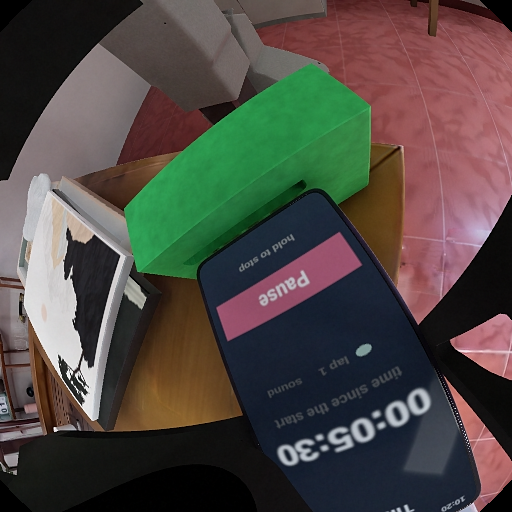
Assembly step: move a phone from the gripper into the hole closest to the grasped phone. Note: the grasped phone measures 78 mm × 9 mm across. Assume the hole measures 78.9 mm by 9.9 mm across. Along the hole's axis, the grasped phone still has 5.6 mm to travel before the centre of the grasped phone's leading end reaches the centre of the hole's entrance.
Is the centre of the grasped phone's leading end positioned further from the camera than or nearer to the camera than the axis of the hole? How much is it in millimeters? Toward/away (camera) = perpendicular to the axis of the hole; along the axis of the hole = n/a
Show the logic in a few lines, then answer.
Leading end at (255, 229), hole at (241, 226)
Gap along the axis ≈ 5.6 mm
Pushed straight in, it lands at (250, 220)
Its miss has a component of 1.0 px nearer to the camera
Scale that way ≈ 0.9 px/mm
Offset = 1.0 / 0.9 = 1.1 mm
Final answer: 1.1 mm nearer

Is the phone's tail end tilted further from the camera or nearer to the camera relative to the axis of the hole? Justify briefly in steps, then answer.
If it were straight, the phone would be seen about 65° from end-on
It's seen about 53° from end-on
Its tail end leans 65 - 53 = 12° nearer to the camera, so its leading end points further from the camera
Final answer: nearer

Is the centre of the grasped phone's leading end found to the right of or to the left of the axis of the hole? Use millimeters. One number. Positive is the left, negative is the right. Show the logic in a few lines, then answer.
Leading end at (255, 229), hole at (241, 226)
Gap along the axis ≈ 5.6 mm
Pushed straight in, it lands at (250, 220)
Its miss has a component of 10.7 px to the right
Scale that way ≈ 1.95 px/mm
Offset = 10.7 / 1.95 = 5.5 mm
Final answer: -5.5
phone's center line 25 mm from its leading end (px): (275, 269)
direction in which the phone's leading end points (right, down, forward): [-0.36, -0.78, 0.51]
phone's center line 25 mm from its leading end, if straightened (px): (278, 272)
